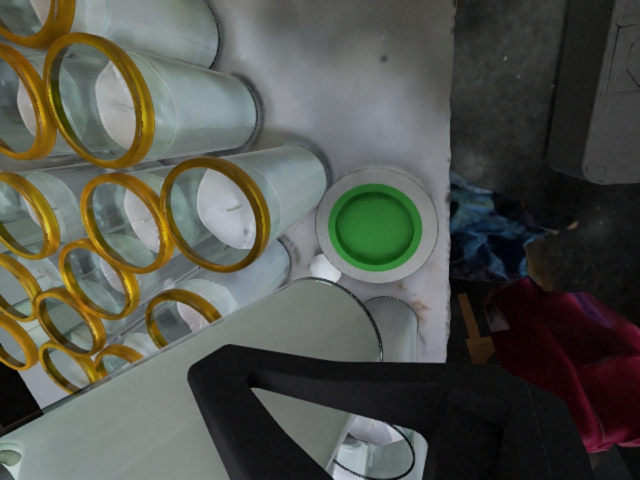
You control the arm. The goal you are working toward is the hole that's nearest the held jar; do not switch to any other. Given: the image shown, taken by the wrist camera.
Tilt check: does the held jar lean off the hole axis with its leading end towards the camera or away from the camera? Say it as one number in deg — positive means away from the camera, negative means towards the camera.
6
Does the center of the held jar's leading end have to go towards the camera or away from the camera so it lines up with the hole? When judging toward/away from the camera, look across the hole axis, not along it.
towards
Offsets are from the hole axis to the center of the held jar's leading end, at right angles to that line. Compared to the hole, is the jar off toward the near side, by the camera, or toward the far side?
Toward the far side, 22.1 mm.
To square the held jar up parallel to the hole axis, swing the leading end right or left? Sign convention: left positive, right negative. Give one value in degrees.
15
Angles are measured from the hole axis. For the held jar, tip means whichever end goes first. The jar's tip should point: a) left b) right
a
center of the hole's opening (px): [373, 230]
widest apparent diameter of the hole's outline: 79 px
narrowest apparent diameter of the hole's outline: 73 px
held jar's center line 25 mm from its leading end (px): [295, 362]
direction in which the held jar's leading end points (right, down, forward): [0.48, -0.16, 0.86]
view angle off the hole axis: 20°
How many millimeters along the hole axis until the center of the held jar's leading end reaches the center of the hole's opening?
Can't tell exactly from this far: probably 109 to 137 mm. A closer look would settle it.
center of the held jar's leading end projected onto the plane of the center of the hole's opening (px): [358, 247]
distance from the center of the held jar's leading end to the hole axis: 23.0 mm
